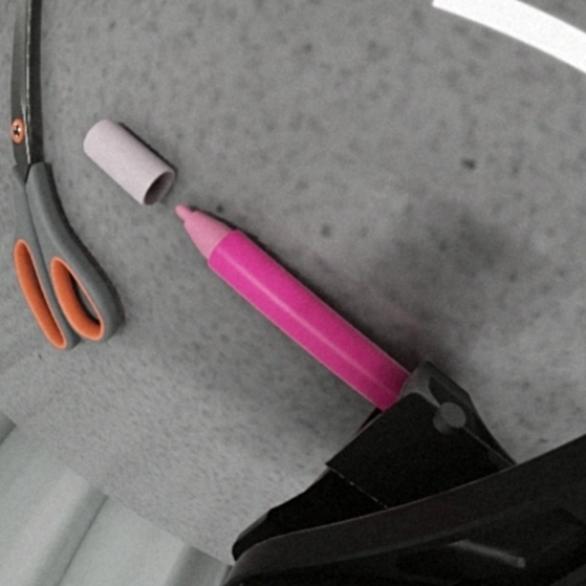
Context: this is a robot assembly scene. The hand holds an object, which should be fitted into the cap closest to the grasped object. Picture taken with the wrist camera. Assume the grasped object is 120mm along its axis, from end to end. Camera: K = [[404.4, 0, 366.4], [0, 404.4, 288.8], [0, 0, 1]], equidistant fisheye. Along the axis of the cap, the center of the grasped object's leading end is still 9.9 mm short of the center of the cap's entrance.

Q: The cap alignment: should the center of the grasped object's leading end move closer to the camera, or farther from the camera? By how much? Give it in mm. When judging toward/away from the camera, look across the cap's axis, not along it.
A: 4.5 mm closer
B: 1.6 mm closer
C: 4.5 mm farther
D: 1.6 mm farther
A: B
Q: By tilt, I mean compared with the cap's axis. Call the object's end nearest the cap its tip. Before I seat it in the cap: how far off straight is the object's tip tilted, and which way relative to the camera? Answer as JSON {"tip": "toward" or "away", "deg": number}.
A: {"tip": "away", "deg": 4.4}
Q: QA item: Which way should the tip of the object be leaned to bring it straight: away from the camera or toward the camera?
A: The tip should be leaned 4.4° toward the camera.
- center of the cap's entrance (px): (158, 188)
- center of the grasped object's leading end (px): (178, 207)
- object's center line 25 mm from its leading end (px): (228, 252)
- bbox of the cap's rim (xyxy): [144, 171, 172, 205]
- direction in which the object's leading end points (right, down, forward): [-0.77, -0.64, -0.05]
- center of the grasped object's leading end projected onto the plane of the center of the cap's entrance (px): (159, 190)
